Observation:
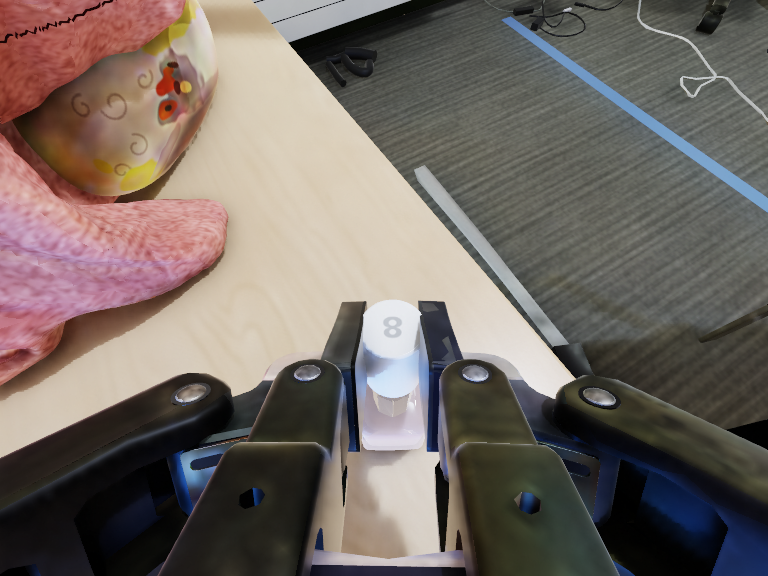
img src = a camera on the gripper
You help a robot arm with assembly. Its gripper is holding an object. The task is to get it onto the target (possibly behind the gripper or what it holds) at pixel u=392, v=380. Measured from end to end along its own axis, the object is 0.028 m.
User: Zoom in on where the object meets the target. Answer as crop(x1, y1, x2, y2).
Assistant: crop(330, 310, 450, 430)
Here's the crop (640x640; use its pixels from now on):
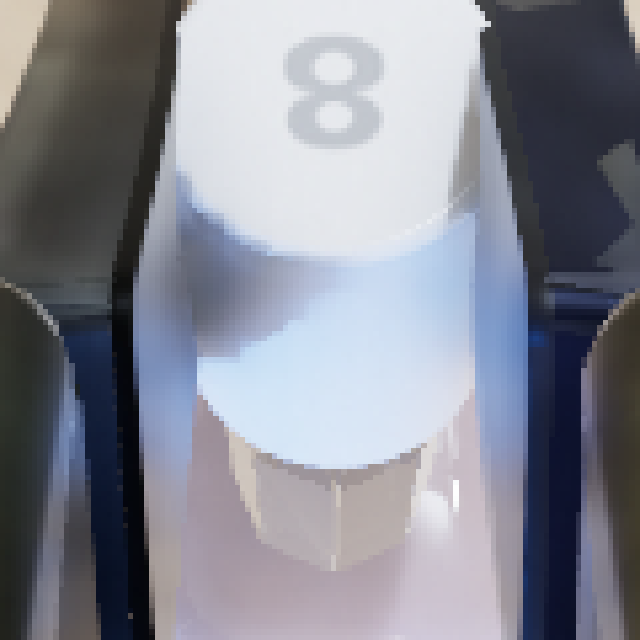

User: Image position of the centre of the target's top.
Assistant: (335, 375)

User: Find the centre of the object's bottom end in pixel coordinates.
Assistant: (335, 318)

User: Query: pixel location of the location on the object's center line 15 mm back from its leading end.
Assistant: (334, 206)

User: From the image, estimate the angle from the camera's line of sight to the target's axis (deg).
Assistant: 15

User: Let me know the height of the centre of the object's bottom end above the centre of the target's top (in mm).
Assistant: 4.1

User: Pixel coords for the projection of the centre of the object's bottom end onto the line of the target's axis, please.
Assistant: (335, 355)

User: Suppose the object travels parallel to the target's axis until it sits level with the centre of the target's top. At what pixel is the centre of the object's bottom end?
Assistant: (335, 338)

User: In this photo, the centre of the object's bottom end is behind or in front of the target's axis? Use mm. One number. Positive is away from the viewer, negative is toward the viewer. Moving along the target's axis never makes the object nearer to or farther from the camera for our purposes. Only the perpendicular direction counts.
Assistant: +2.2

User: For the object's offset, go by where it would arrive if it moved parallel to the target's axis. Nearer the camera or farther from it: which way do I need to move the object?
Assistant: Nearer the camera.

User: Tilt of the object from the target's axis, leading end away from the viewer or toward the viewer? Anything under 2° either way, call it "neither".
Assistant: Toward

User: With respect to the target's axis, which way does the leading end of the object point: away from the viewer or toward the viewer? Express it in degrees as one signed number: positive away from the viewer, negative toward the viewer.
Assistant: -5

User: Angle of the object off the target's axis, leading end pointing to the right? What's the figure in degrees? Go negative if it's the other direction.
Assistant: 0

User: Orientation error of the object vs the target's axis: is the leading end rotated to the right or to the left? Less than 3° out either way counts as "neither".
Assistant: neither
